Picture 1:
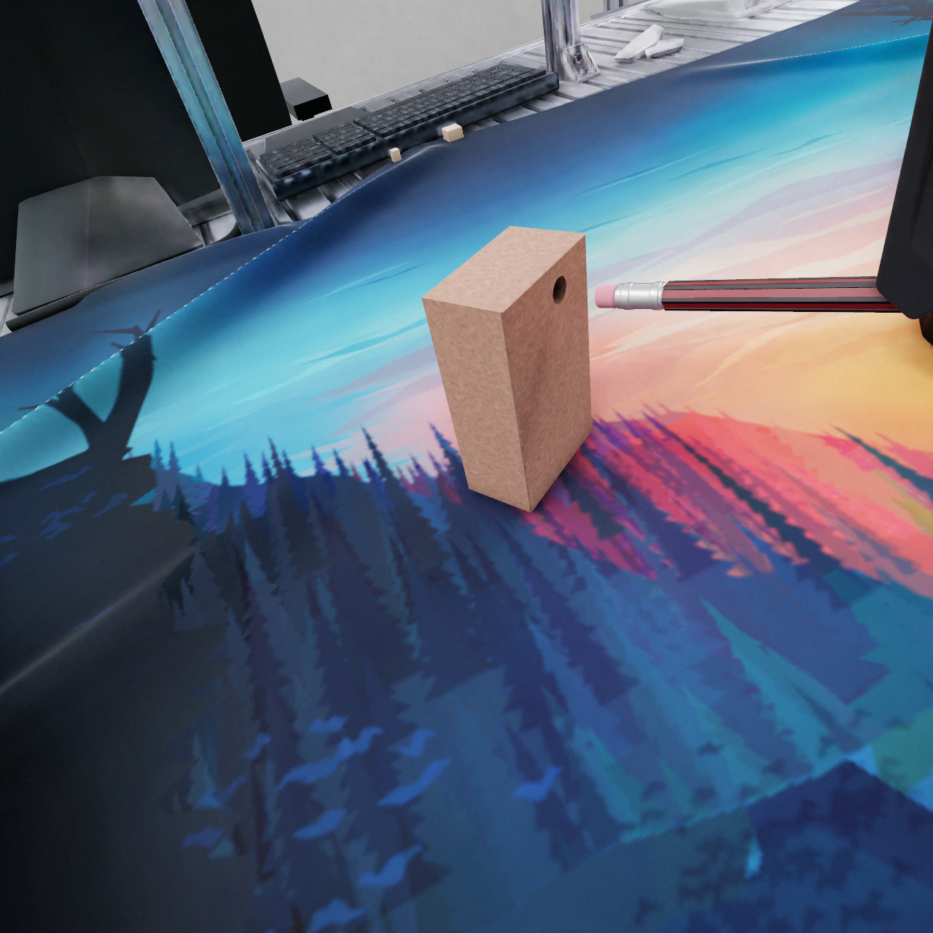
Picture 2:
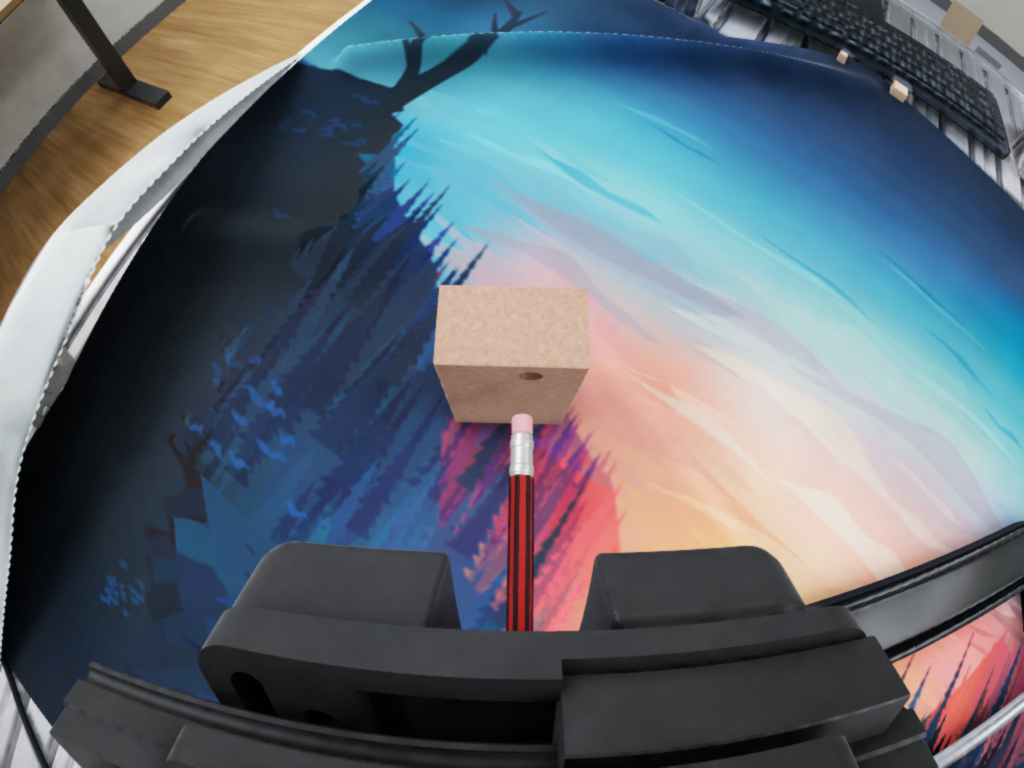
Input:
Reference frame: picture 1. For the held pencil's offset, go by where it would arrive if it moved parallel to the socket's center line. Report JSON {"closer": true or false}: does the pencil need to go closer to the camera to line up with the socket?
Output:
{"closer": false}

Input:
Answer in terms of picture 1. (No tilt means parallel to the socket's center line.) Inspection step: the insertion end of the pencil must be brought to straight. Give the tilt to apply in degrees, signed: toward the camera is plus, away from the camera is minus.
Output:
5°

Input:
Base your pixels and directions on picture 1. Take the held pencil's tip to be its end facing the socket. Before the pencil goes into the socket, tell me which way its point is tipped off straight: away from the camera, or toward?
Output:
Away

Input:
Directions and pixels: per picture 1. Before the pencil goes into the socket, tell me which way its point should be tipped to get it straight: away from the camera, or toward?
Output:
Toward

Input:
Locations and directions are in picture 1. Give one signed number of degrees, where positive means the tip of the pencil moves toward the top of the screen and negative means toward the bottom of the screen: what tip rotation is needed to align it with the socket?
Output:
8
